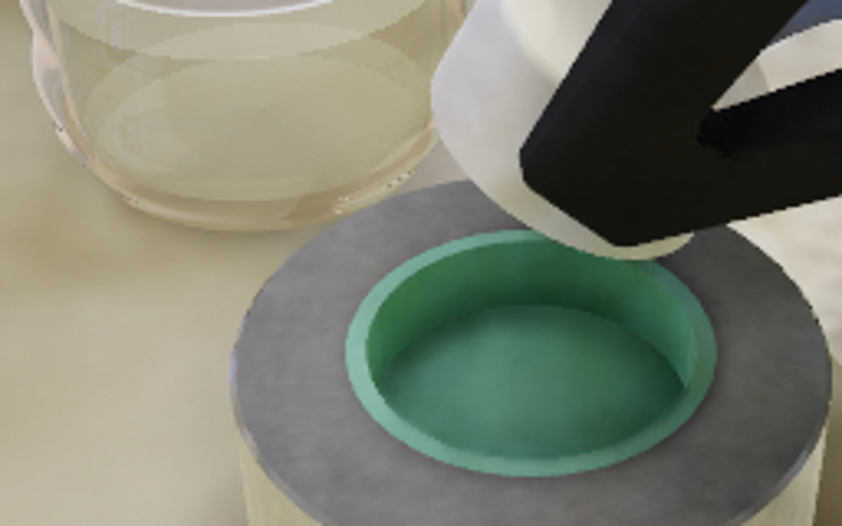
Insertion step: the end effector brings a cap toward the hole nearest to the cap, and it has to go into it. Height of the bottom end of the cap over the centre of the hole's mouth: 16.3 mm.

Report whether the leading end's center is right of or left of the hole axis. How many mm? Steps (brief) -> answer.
Leading end at (568, 144), hole at (530, 340)
Gap along the axis ≈ 16.3 mm
Pushed straight in, it lands at (566, 272)
Its miss has a component of 34.8 px right
Scale that way ≈ 9.71 px/mm
Offset = 34.8 / 9.71 = 3.6 mm
Answer: 3.6 mm right
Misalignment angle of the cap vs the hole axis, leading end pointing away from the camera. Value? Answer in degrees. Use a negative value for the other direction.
5
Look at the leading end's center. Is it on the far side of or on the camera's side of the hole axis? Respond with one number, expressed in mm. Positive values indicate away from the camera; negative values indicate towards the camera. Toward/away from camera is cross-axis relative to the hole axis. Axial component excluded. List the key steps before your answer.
Leading end at (568, 144), hole at (530, 340)
Gap along the axis ≈ 16.3 mm
Pushed straight in, it lands at (566, 272)
Its miss has a component of 68.1 px away from the camera
Scale that way ≈ 6.23 px/mm
Offset = 68.1 / 6.23 = 10.9 mm
Answer: 10.9
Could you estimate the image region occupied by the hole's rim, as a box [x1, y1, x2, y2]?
[366, 241, 694, 459]
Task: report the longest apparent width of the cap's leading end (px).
305
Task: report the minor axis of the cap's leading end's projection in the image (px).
168
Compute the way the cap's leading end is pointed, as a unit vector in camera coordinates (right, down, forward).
[-0.44, 0.71, 0.55]
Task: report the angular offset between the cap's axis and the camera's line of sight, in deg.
57
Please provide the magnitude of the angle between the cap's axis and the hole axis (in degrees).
27
